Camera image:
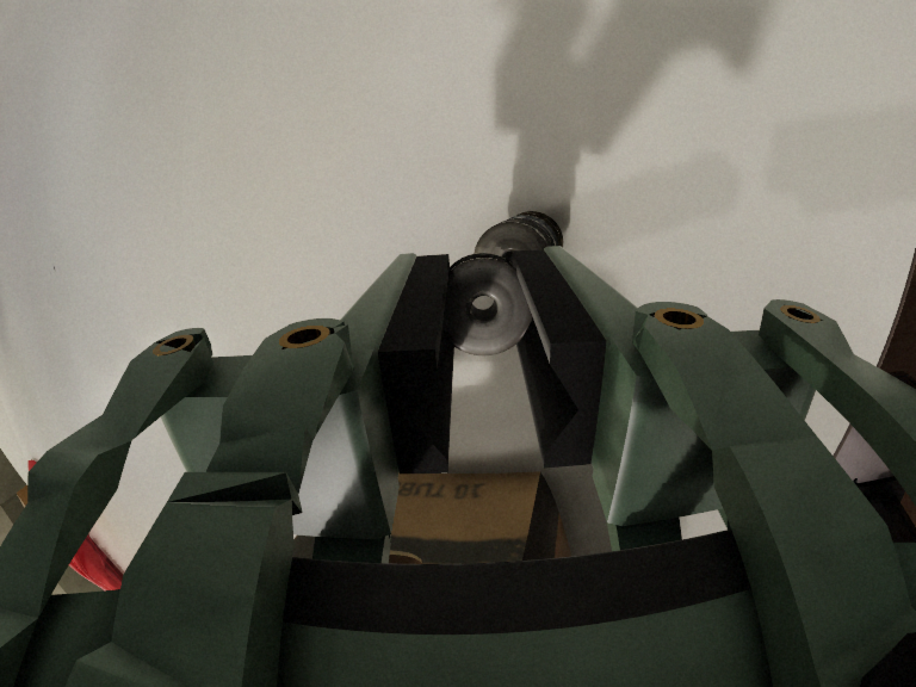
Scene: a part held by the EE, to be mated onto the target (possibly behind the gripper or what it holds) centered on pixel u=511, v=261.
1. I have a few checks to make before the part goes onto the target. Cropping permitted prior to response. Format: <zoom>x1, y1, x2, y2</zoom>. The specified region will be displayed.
<zoom>390, 170, 600, 380</zoom>
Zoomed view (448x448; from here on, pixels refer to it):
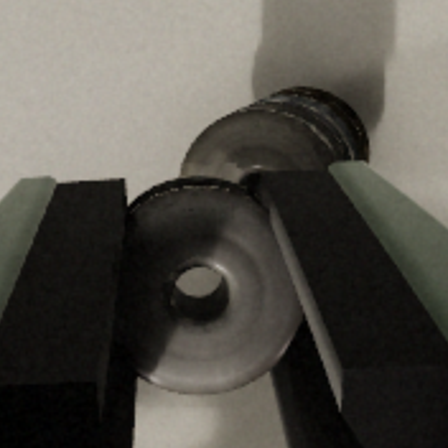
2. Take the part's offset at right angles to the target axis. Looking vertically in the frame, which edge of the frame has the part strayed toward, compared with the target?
The bottom edge
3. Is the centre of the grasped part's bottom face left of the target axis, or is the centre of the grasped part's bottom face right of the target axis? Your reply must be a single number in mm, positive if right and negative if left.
-3.4
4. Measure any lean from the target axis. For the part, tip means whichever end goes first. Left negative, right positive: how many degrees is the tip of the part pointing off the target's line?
-16°
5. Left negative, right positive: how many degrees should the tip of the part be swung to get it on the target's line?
16°
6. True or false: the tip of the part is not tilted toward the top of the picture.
True
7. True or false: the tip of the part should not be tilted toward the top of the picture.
False
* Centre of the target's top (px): (258, 194)
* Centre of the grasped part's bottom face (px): (197, 271)
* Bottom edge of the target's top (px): (255, 275)
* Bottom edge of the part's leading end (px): (196, 363)
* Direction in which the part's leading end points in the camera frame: [0.03, -0.31, 0.95]
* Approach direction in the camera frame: [0.30, -0.36, 0.88]
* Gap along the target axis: 18.4 mm
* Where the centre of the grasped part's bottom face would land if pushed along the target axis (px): (231, 234)
